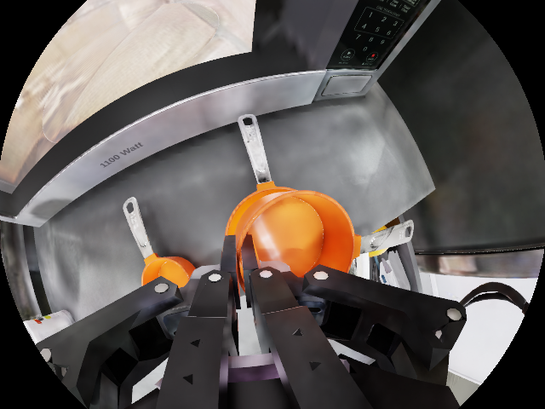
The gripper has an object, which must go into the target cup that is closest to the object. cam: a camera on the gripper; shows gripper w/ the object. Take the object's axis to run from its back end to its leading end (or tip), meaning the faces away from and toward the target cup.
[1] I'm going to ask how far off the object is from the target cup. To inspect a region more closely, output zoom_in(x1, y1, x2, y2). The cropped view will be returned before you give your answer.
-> zoom_in(190, 170, 370, 350)
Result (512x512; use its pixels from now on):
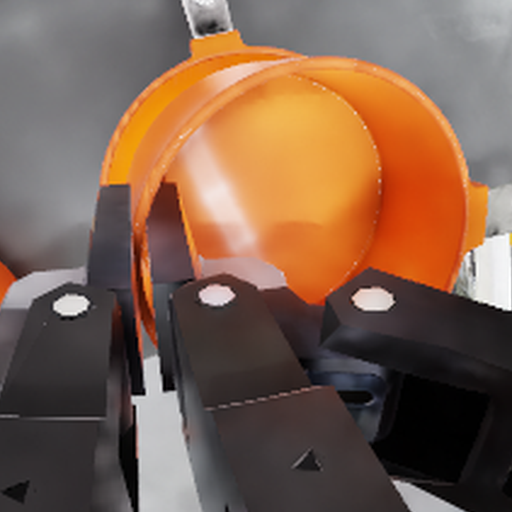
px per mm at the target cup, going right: 3.5

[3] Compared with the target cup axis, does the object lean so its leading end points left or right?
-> left

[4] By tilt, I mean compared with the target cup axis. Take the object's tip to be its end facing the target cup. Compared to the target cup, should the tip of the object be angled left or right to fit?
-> Right.
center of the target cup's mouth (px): [257, 198]

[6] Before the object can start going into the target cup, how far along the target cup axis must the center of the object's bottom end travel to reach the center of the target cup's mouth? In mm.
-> Unclear from nearly end-on: roughly 11 to 27 mm. A side view would settle it.
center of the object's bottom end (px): [265, 203]
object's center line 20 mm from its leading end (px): [296, 228]

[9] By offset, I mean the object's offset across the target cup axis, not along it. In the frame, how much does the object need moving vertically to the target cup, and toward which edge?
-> 1 mm, toward the top edge

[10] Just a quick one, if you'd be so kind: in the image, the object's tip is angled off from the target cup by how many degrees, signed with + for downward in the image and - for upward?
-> -15°

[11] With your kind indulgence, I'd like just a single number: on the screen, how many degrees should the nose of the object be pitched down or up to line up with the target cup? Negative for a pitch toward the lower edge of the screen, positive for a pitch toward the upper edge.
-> -15°
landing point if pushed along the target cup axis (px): [254, 203]
